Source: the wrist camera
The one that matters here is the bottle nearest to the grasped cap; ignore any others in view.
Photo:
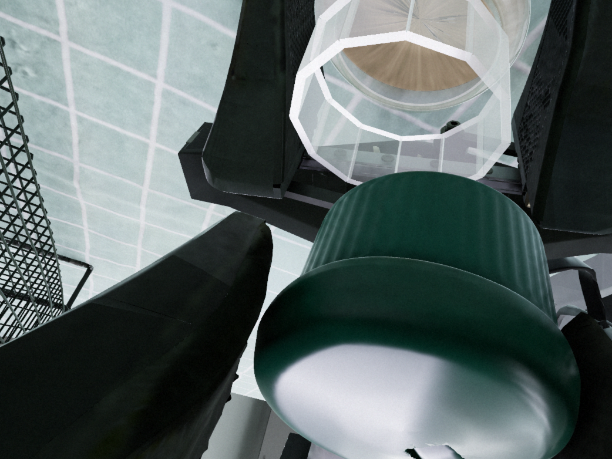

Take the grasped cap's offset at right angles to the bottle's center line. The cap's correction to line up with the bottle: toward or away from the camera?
Toward

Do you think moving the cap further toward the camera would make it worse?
No

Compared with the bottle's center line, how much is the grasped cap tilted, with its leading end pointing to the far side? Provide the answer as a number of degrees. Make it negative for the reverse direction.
15

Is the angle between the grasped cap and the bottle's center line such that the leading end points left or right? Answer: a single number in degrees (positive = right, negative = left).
2

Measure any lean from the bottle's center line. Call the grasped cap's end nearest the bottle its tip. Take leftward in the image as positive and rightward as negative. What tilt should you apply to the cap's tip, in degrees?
2°

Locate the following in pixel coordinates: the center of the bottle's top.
(397, 130)

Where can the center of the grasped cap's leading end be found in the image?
(427, 261)

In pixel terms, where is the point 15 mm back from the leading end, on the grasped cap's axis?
(416, 348)

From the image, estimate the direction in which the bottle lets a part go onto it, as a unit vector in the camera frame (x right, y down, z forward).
[0.15, -0.81, 0.57]

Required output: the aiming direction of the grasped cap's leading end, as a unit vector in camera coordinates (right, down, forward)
[0.18, -0.62, 0.76]

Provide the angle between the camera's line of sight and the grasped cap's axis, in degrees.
46

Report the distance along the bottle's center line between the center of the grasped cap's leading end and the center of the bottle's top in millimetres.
12.4 mm

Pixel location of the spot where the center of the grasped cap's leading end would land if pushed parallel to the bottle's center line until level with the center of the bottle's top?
(433, 195)

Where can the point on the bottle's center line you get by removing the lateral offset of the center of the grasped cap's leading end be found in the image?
(384, 201)
